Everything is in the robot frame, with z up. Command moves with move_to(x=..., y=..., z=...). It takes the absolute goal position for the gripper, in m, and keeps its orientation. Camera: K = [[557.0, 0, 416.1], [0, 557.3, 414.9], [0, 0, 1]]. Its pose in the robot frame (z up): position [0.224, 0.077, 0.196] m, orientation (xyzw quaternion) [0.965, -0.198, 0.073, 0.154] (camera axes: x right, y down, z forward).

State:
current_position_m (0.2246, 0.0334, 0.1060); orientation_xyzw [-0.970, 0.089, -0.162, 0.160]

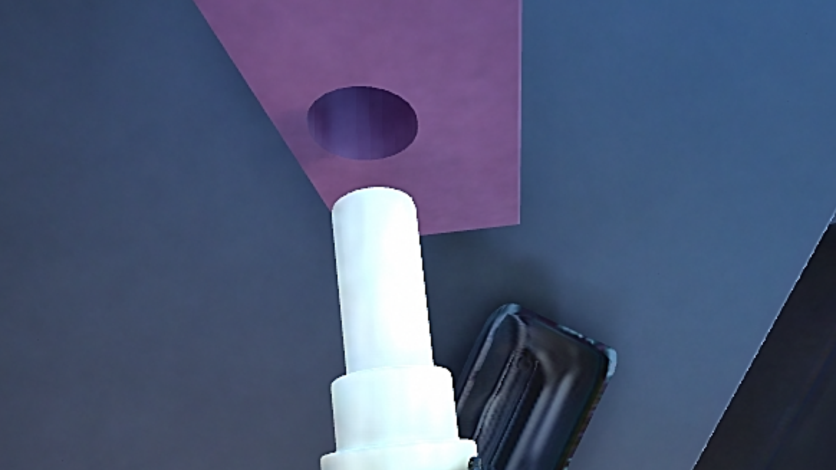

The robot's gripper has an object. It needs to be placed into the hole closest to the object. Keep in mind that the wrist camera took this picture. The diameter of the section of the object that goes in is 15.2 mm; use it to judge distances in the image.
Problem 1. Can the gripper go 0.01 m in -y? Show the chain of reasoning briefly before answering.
Now at (0.2246, 0.0334, 0.1060)
Move by (0.0000, -0.0100, 0.0000)
x: 0.2246 + 0.0000 = 0.2246
y: 0.0334 - 0.0100 = 0.0234
z: 0.1060 + 0.0000 = 0.1060
So: move_to(x=0.2246, y=0.0234, z=0.1060)

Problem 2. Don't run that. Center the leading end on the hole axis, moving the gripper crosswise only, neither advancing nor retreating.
move_to(x=0.2229, y=0.0331, z=0.1039)

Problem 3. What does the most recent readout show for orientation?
[-0.970, 0.089, -0.162, 0.160]
